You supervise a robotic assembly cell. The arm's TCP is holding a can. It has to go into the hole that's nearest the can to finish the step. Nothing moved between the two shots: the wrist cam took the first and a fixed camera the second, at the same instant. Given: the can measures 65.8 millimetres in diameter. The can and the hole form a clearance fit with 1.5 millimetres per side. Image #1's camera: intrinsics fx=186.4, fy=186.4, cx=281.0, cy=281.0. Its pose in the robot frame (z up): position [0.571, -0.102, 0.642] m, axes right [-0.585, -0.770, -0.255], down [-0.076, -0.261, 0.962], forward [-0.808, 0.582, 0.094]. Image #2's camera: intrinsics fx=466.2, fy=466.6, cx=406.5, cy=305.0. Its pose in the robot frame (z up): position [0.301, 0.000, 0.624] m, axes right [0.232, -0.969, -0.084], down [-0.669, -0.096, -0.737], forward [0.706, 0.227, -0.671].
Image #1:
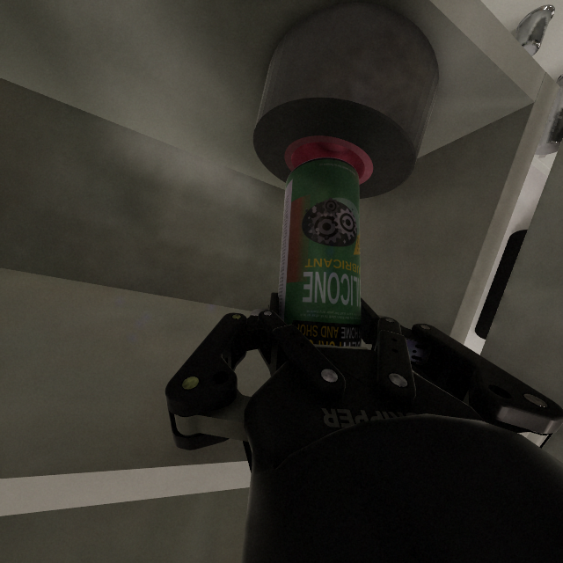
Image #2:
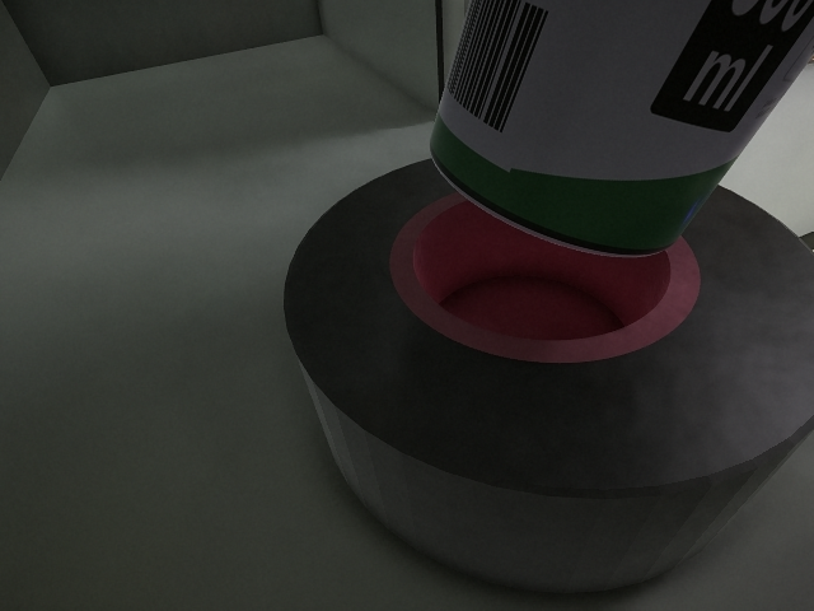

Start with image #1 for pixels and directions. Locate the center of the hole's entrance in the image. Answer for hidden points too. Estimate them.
(326, 167)

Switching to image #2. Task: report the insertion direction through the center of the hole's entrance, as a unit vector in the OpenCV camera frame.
[0.08, 0.74, 0.67]

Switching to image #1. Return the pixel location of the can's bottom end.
(320, 184)

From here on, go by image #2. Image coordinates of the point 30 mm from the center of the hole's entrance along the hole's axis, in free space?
(547, 147)

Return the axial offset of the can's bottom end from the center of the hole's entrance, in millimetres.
18 mm

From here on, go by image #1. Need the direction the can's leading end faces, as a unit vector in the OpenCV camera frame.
[0.06, -0.98, 0.18]

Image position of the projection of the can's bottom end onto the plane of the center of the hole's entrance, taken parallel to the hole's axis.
(326, 165)

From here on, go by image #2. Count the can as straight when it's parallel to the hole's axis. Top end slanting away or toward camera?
away

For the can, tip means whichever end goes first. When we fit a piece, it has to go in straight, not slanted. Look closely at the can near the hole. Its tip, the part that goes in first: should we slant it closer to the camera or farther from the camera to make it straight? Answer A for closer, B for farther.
B

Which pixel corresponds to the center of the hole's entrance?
(534, 250)

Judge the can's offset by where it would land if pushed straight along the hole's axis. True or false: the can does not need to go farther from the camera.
True

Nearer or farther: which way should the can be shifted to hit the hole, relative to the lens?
Nearer

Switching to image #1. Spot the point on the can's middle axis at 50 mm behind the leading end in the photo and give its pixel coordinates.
(319, 235)

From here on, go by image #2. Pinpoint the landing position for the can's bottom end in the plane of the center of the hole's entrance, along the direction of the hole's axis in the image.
(540, 243)

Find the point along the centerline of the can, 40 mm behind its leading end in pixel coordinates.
(632, 12)

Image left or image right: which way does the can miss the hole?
Image right

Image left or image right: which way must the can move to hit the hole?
Image left

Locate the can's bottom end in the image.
(547, 186)

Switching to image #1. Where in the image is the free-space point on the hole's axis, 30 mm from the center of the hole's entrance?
(317, 199)

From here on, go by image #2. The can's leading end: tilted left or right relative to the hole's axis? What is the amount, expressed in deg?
left, 17.9 deg

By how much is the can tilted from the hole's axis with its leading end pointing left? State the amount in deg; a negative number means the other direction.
17.9

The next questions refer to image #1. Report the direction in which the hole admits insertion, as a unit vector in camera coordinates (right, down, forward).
[0.26, -0.96, -0.09]

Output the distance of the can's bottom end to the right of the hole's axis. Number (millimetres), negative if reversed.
-1
